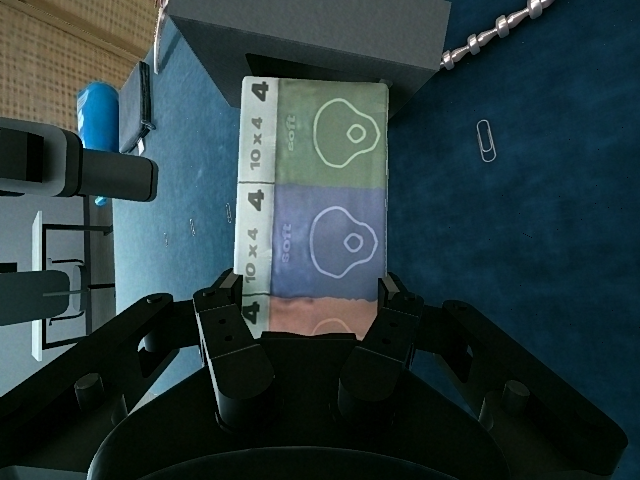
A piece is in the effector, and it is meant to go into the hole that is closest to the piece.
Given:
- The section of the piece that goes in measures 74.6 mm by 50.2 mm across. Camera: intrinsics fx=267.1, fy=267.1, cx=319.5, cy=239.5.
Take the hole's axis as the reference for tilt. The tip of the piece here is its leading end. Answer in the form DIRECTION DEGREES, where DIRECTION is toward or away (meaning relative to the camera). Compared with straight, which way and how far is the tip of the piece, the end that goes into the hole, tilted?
away 9

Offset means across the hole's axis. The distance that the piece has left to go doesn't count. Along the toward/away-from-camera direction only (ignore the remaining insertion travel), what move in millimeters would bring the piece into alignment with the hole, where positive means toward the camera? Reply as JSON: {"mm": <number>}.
{"mm": -4.9}

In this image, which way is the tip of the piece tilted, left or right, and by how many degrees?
Left, 6 degrees

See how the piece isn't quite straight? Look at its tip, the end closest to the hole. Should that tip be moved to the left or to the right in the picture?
Right

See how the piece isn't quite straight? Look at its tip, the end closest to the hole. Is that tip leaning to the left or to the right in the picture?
Left

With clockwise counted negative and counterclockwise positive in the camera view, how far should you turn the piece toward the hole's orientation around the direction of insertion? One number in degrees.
-4°

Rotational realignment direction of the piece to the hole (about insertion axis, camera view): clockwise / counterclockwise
clockwise
